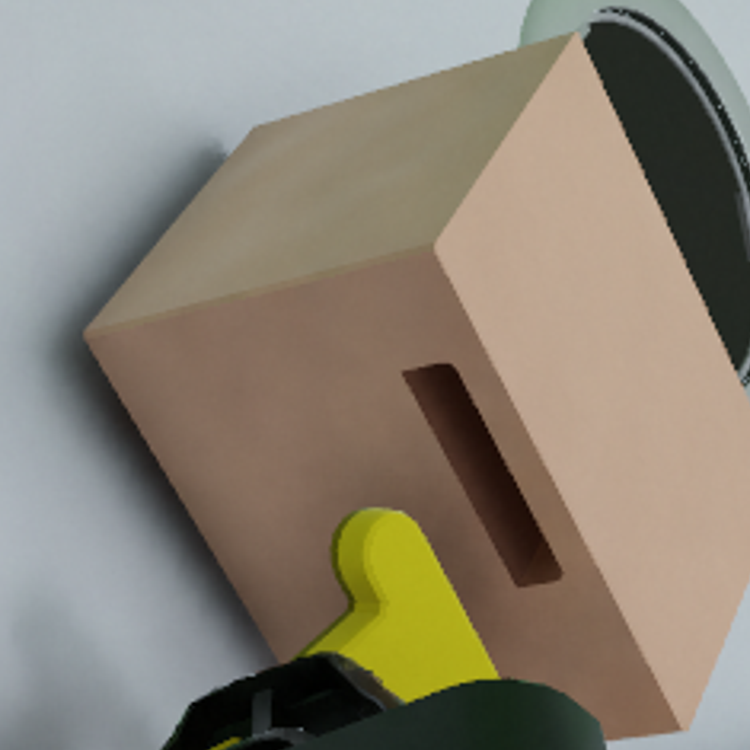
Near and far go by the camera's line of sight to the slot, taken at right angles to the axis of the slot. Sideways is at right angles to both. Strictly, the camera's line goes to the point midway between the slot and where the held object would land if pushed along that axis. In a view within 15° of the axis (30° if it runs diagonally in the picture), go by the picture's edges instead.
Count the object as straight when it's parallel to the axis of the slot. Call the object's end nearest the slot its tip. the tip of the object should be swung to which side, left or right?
left
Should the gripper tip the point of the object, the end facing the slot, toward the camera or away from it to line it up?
Away from it
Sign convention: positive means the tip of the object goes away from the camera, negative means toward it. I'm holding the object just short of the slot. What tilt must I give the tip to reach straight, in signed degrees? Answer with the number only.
13
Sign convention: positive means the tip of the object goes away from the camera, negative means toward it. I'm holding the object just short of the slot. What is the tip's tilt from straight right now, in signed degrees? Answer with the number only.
-13
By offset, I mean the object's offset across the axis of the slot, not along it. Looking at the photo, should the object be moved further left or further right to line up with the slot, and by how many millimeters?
Further left, 2.8 mm
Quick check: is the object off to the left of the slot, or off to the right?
It's off to the right.
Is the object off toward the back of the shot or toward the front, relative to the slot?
Toward the back
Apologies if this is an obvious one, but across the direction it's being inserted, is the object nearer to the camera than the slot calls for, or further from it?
further
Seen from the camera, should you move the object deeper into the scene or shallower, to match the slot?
Shallower
